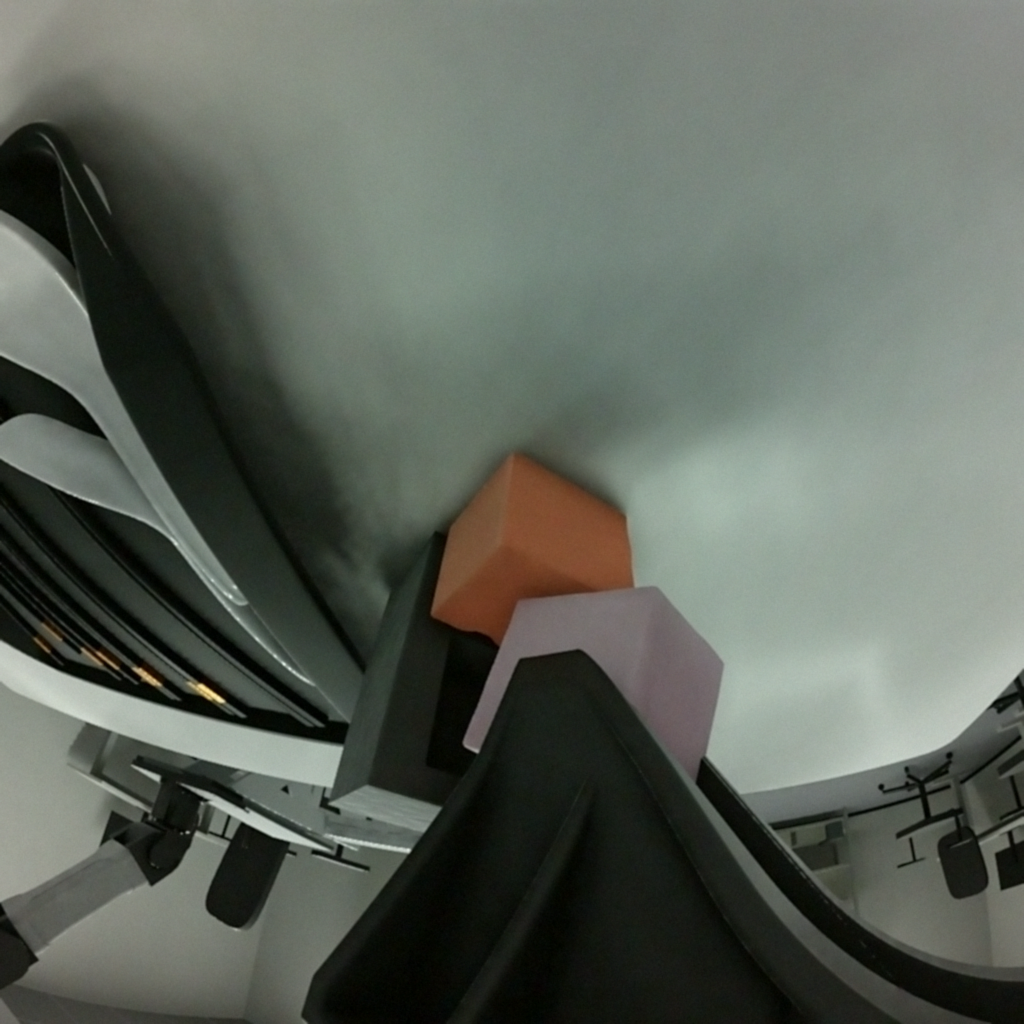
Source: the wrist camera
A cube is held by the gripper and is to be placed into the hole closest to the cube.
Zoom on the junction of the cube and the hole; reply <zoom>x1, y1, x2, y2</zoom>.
<zoom>360, 490, 720, 850</zoom>
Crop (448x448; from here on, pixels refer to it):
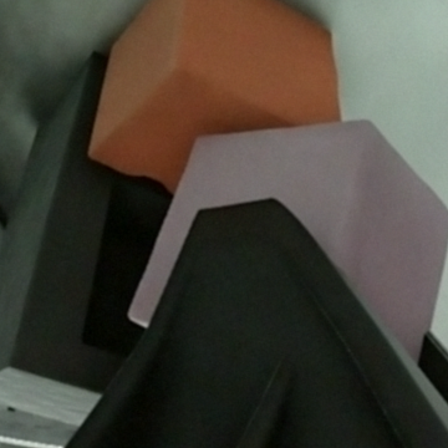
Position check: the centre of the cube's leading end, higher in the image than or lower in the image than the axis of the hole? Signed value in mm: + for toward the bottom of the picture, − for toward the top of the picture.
0.5
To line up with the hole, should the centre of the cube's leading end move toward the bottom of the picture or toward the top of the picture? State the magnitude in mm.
up, 0.5 mm
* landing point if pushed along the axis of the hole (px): (183, 286)
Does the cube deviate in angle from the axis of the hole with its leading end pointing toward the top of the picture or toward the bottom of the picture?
up
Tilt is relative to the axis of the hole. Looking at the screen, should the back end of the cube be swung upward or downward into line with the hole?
upward
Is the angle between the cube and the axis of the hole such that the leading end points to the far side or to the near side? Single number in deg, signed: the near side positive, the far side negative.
1
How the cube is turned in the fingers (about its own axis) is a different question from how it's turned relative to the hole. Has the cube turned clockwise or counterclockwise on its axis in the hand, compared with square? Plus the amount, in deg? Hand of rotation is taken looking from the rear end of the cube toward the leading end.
0 degrees
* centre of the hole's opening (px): (182, 284)
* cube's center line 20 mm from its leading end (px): (318, 270)
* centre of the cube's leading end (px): (225, 262)
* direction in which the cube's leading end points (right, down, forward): [-0.69, 0.18, 0.70]
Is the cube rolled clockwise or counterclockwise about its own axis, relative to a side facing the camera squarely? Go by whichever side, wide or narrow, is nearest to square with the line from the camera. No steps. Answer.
clockwise
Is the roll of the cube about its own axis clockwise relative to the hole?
yes
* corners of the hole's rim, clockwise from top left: (114, 176), (261, 234), (253, 388), (80, 343)
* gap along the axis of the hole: 14.7 mm
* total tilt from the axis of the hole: 26 degrees
